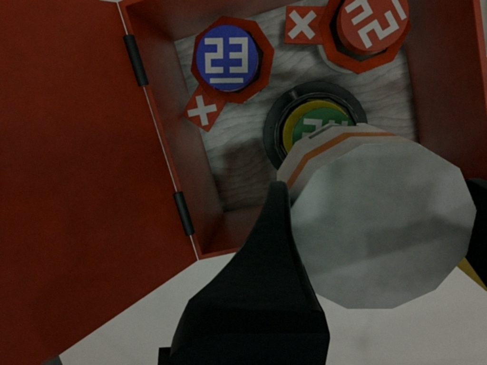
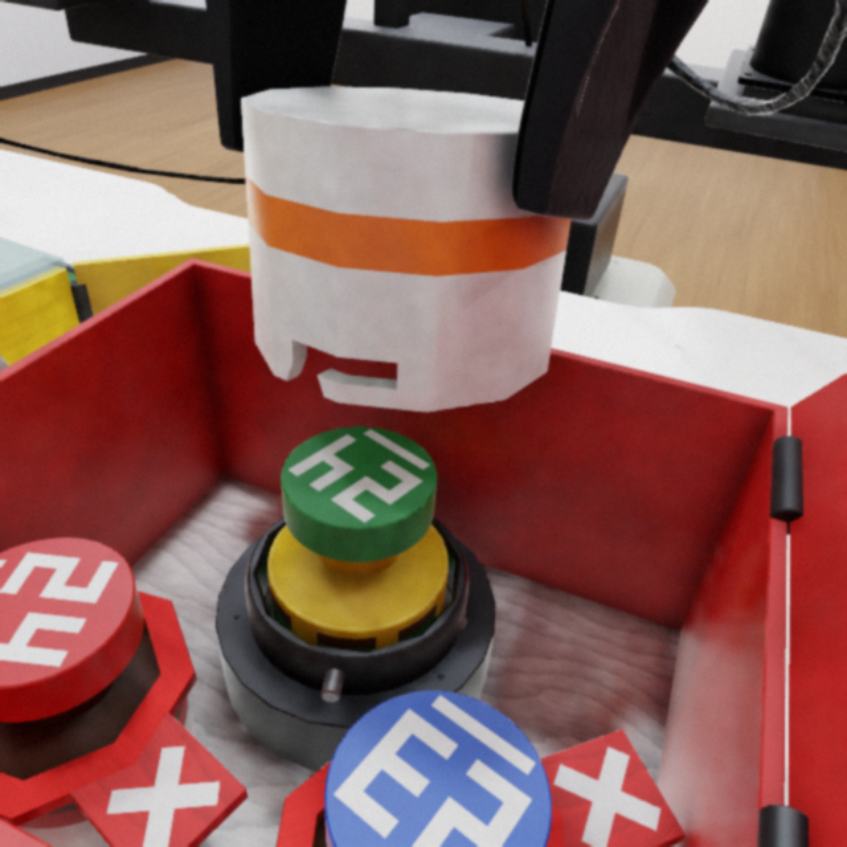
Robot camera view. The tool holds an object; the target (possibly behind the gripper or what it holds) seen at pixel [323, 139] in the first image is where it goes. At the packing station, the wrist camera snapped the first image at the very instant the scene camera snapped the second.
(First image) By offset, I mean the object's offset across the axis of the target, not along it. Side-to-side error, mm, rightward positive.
6.4 mm

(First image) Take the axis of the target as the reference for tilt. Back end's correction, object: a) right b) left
b

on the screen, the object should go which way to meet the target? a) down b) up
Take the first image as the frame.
b

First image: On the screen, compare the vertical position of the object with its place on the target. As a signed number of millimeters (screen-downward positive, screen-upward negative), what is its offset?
+21.9 mm

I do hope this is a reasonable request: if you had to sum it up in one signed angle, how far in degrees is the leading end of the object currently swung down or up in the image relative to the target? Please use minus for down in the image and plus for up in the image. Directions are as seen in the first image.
+5.7°
